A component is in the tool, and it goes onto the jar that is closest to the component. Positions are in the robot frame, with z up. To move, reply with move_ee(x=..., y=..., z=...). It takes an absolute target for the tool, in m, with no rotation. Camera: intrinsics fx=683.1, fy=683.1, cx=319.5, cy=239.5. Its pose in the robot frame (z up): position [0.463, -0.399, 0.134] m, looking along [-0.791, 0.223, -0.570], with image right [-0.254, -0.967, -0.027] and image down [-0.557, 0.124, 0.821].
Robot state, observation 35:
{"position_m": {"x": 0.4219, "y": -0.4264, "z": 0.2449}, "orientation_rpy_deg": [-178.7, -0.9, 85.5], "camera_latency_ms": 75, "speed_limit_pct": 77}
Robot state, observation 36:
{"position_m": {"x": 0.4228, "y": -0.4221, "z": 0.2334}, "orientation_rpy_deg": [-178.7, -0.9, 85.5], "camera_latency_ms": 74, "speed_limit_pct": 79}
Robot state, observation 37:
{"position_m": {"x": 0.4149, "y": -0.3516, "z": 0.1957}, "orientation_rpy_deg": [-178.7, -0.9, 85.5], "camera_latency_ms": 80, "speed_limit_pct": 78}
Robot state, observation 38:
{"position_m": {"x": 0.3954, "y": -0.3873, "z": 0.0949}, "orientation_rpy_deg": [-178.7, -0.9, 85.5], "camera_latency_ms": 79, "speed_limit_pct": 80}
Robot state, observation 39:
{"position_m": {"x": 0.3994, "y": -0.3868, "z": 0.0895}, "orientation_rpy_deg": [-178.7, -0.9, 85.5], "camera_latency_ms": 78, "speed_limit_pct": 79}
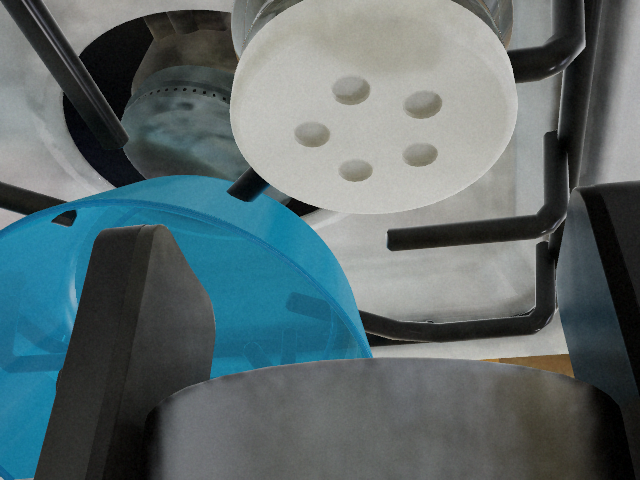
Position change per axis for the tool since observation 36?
{"x": -0.0234, "y": 0.0353, "z": -0.1439}

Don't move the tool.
move_ee(x=0.3994, y=-0.3868, z=0.0895)

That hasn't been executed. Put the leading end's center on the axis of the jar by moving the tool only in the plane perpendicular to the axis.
move_ee(x=0.3950, y=-0.3861, z=0.0895)

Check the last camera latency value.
78 ms
